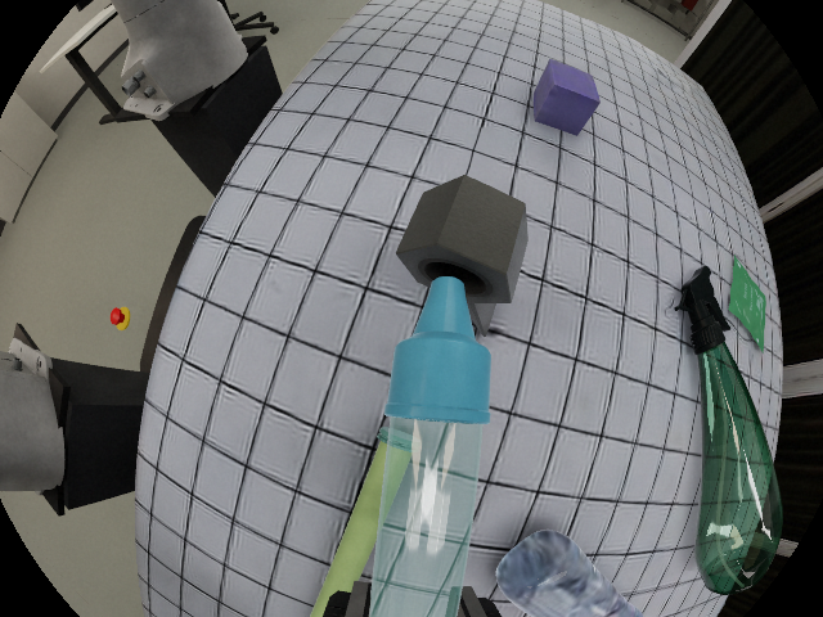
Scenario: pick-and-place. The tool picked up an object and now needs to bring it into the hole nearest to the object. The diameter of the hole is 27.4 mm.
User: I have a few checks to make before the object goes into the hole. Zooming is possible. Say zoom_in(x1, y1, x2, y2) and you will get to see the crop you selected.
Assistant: zoom_in(180, 120, 660, 600)
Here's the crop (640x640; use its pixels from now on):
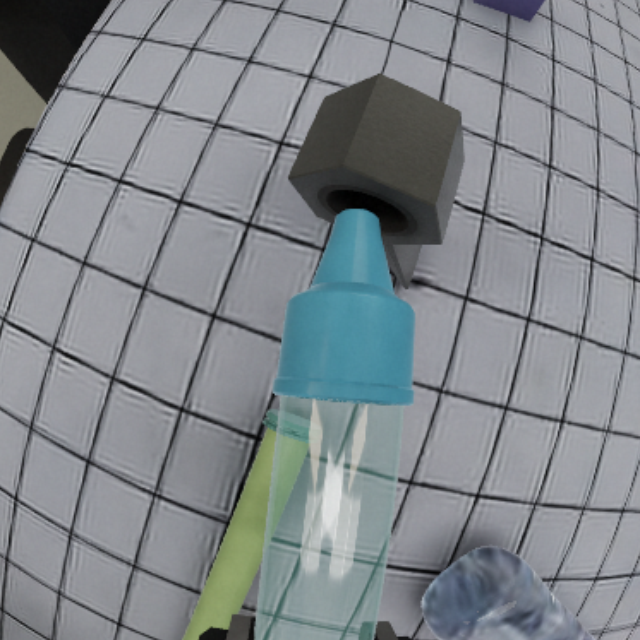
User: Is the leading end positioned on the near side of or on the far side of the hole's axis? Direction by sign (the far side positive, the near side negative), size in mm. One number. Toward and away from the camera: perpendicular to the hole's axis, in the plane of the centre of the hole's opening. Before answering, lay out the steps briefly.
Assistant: Leading end at [357, 216], hole at [366, 212]
Gap along the axis ≈ 9.0 mm
Pushed straight in, it lands at [368, 188]
Its miss has a component of 23.3 px to the near side
Scale that way ≈ 1.33 px/mm
Offset = 23.3 / 1.33 = 17.5 mm
=> -17.5
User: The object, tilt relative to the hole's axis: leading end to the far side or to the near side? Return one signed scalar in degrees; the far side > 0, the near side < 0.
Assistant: 7
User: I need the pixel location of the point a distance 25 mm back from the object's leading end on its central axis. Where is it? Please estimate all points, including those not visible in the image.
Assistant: [350, 308]
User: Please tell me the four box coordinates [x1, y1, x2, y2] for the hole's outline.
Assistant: [325, 189, 408, 232]
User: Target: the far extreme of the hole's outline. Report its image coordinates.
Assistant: [361, 226]
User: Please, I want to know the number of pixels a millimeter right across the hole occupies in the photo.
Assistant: 3.2
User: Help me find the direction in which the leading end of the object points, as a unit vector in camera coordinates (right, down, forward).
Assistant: [0.11, -0.93, 0.36]
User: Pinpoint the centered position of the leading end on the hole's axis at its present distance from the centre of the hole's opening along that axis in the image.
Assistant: [357, 238]
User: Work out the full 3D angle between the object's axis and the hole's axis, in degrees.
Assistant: 16
